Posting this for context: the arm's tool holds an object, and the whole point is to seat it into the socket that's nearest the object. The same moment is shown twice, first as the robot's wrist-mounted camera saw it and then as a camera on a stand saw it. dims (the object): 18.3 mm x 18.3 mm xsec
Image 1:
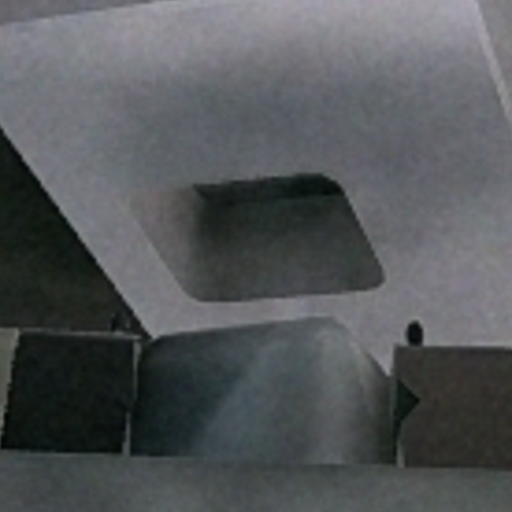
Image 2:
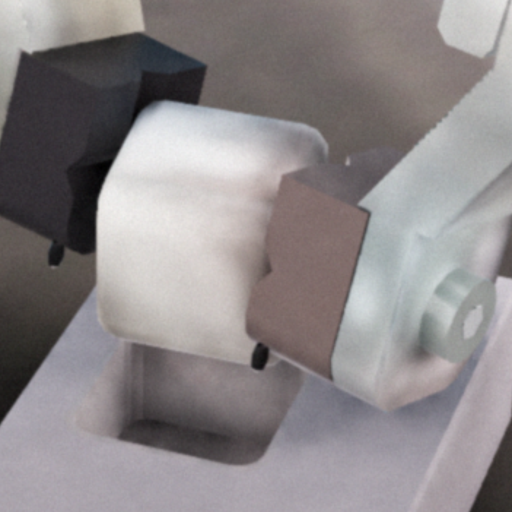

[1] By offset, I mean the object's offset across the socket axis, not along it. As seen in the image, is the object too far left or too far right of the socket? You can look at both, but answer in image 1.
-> Too far right

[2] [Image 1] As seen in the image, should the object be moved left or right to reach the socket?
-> Left

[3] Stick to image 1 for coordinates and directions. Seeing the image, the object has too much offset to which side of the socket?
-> The right

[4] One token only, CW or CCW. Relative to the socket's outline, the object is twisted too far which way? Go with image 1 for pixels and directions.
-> CCW

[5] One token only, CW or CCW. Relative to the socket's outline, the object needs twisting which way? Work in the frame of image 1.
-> CW

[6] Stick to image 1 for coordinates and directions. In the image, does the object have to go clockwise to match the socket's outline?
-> Yes.

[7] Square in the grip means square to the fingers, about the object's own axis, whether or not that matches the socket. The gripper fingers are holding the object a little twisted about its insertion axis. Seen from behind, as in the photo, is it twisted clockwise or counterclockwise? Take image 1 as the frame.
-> Counterclockwise

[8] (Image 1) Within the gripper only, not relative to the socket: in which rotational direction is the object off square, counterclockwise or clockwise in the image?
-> Counterclockwise

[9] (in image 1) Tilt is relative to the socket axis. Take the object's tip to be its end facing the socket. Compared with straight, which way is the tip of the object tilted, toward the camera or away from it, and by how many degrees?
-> Toward the camera, 4.2°

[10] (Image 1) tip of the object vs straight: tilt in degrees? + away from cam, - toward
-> -4.2°

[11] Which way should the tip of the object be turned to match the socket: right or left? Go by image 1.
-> Right

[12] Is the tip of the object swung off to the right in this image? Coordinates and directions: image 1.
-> No.
